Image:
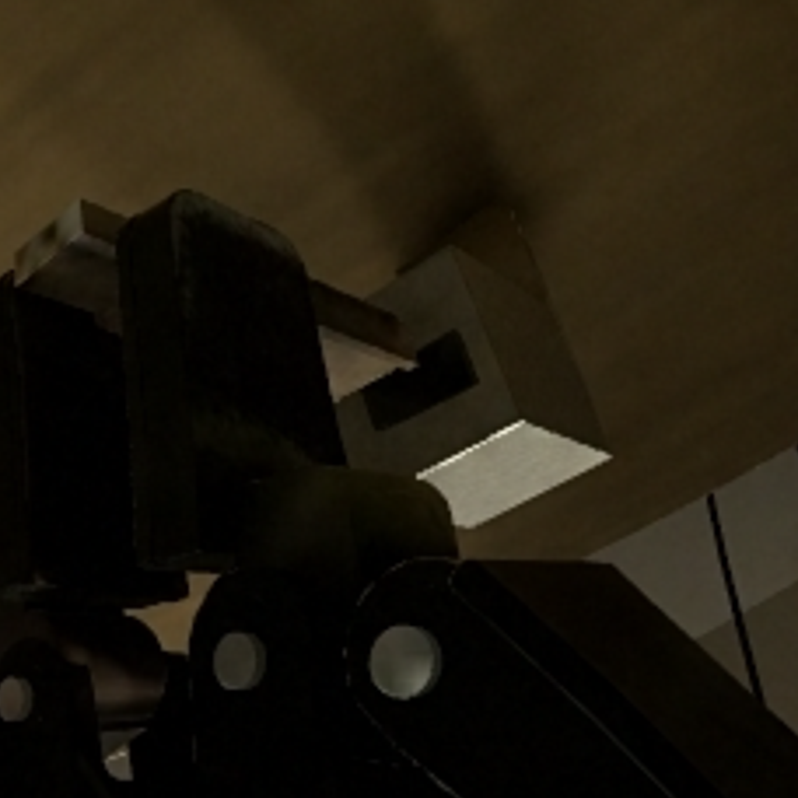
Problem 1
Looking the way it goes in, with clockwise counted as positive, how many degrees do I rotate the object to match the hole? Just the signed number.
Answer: -4
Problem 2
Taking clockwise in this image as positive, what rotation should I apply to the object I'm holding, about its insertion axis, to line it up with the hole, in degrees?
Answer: -4°
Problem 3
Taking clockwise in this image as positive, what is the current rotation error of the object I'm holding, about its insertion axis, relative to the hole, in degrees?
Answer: +4°
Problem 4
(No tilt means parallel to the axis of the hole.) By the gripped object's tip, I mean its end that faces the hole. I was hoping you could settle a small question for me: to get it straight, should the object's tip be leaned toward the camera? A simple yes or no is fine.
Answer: No
